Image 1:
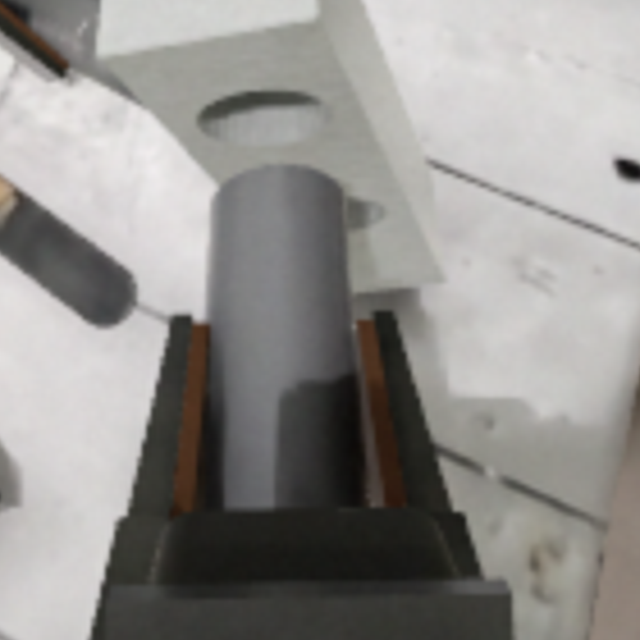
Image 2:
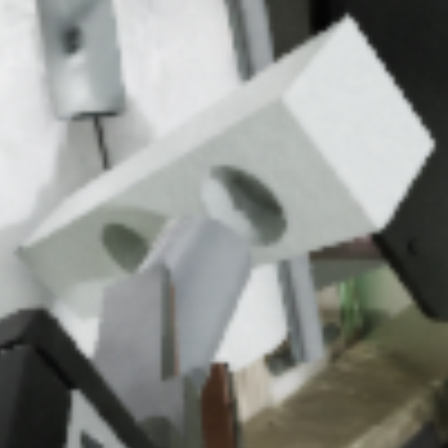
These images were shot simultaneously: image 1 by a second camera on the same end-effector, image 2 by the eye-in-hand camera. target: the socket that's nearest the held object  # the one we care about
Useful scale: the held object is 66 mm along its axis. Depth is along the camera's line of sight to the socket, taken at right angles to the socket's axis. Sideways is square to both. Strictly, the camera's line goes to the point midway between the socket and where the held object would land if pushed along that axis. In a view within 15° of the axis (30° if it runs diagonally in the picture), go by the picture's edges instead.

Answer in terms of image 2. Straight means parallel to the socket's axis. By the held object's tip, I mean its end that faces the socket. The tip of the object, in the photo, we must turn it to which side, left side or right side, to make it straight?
right

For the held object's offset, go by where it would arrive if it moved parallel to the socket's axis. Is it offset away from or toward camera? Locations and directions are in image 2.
Away

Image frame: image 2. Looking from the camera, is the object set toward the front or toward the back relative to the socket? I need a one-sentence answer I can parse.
It is set toward the back.

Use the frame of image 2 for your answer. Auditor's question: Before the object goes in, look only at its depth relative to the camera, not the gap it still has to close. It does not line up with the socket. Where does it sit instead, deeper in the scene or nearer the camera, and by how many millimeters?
Deeper in the scene, 4.2 mm

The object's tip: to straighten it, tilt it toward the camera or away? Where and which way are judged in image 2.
Toward, by 12.9°.
